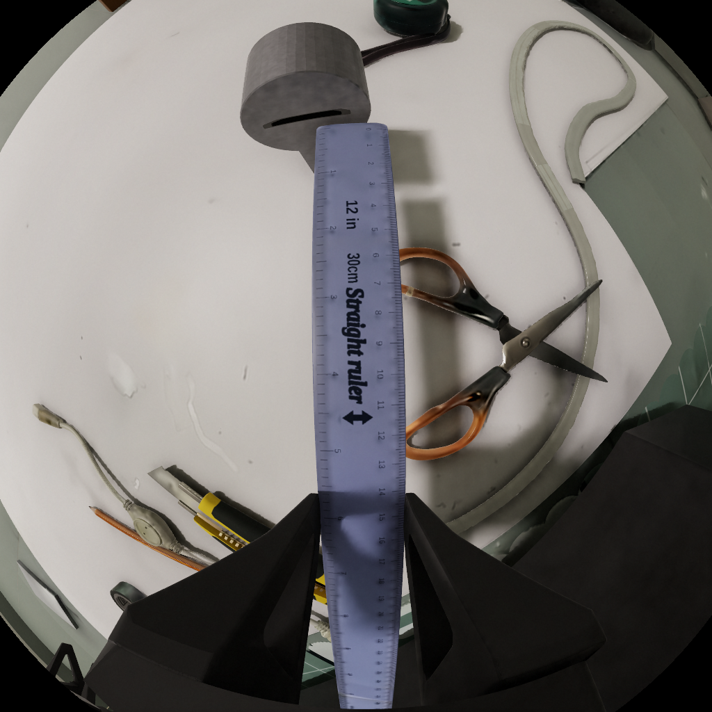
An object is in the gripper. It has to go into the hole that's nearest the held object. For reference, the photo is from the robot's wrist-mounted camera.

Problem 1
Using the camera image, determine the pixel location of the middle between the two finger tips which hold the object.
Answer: [362, 506]
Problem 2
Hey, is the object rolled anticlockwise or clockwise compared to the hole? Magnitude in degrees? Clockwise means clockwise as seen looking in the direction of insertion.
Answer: 2° clockwise
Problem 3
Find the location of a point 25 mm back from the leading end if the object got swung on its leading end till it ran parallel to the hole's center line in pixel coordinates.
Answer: [357, 168]
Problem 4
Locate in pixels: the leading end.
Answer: [351, 123]
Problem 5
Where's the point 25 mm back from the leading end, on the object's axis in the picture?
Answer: [352, 165]
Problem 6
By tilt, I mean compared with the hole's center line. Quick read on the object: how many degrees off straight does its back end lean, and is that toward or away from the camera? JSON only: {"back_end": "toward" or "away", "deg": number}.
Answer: {"back_end": "toward", "deg": 6}
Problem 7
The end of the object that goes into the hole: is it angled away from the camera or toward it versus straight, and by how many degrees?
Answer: Away from the camera, 6°
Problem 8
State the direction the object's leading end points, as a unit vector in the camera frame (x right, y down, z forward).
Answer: [-0.03, -1.00, 0.04]
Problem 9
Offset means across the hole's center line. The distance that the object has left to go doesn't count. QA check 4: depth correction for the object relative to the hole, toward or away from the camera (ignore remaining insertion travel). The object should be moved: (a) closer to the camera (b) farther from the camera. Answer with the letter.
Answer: b
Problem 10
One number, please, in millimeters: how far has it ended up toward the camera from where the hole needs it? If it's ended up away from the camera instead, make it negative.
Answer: +3.0 mm
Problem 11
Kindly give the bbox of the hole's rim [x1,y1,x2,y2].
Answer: [271, 110, 341, 125]
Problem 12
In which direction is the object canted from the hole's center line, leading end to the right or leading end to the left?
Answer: right
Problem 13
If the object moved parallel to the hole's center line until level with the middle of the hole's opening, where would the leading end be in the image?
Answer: [349, 109]
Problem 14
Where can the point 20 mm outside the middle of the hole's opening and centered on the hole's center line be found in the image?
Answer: [306, 149]
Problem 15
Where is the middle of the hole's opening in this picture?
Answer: [305, 117]
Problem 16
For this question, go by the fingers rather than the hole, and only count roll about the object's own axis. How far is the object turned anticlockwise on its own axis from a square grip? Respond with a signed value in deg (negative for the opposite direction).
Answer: 0
